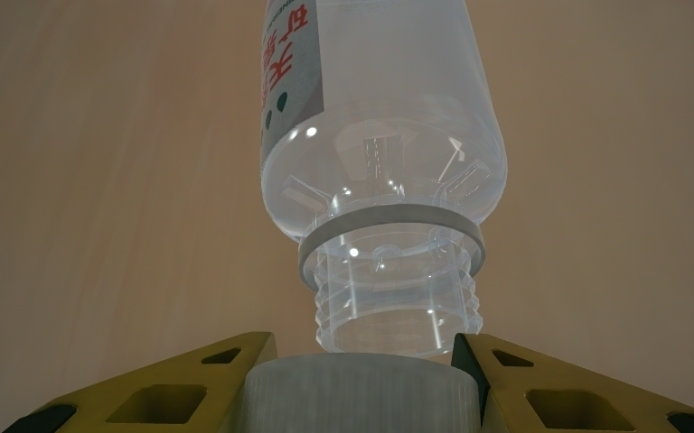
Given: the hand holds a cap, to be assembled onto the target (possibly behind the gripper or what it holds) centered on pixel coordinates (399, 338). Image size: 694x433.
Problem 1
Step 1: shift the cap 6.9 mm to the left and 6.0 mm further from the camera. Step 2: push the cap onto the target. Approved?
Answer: No. That move goes the wrong way. Tilt the cap's back end 5.2° to the right, pivoting on its leading end. Move the cap 6.9 mm to the right and 6.0 mm further from the camera. Then push it straight on.
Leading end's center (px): (360, 385)
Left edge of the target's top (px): (316, 344)
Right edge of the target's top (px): (483, 331)
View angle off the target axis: 71.4°
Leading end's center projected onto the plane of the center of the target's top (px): (356, 329)
